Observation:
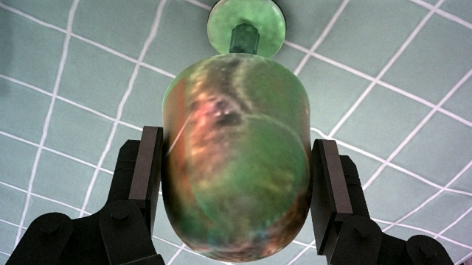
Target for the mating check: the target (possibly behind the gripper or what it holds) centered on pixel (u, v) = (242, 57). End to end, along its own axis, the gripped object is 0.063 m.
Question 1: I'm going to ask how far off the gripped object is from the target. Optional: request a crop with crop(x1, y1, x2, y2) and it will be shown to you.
crop(110, 0, 370, 260)
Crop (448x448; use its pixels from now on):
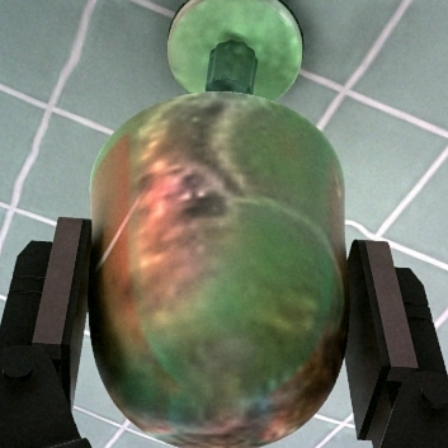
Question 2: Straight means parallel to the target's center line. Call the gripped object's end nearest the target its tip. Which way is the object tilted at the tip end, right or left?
Left
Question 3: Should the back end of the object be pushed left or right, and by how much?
Left, 5°
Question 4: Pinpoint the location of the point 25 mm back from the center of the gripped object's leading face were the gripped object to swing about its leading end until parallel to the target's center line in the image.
(207, 266)
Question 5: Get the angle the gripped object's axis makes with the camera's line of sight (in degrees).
41
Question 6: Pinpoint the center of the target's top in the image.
(228, 98)
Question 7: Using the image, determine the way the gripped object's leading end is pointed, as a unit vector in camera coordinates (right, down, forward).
[0.00, -0.68, 0.73]
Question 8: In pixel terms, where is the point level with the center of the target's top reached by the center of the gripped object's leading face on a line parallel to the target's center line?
(228, 109)
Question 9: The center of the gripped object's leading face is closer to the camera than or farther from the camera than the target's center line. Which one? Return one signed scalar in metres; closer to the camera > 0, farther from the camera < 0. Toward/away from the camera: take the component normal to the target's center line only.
-0.003
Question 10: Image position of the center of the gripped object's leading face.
(217, 194)
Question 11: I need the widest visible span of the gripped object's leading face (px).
254
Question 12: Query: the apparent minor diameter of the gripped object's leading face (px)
192
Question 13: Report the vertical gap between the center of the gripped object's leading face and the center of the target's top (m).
0.036
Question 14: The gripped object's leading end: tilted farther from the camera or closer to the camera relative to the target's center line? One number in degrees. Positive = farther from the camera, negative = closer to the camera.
-1
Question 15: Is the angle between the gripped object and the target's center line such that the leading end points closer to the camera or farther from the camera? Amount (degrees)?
1 degree closer
